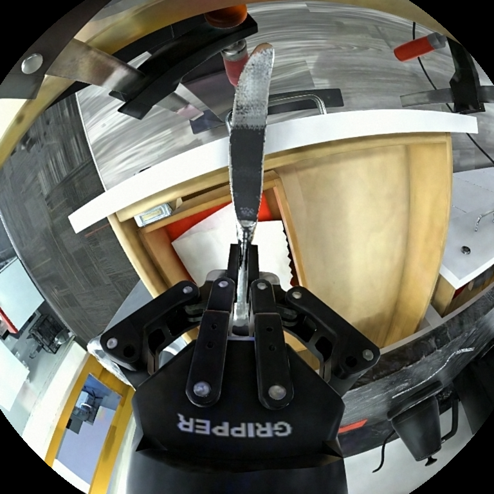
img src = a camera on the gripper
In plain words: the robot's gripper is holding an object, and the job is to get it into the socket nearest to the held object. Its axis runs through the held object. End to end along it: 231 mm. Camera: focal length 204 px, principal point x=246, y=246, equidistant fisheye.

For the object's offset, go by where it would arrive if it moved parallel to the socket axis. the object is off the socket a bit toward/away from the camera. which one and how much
toward, 3 mm
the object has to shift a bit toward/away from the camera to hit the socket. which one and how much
away, 3 mm
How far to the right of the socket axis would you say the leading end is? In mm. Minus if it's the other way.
-4
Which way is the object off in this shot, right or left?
It's off to the left.
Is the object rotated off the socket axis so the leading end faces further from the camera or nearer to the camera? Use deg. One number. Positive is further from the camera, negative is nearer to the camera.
5.3
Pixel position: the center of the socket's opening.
x=242, y=330
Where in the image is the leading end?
x=238, y=325
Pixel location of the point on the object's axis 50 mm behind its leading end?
x=241, y=291
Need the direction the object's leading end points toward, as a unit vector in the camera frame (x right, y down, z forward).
[-0.07, 0.84, 0.55]
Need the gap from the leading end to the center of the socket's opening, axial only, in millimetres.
12 mm
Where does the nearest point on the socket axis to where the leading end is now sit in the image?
x=242, y=323
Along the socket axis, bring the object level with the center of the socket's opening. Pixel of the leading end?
x=238, y=332
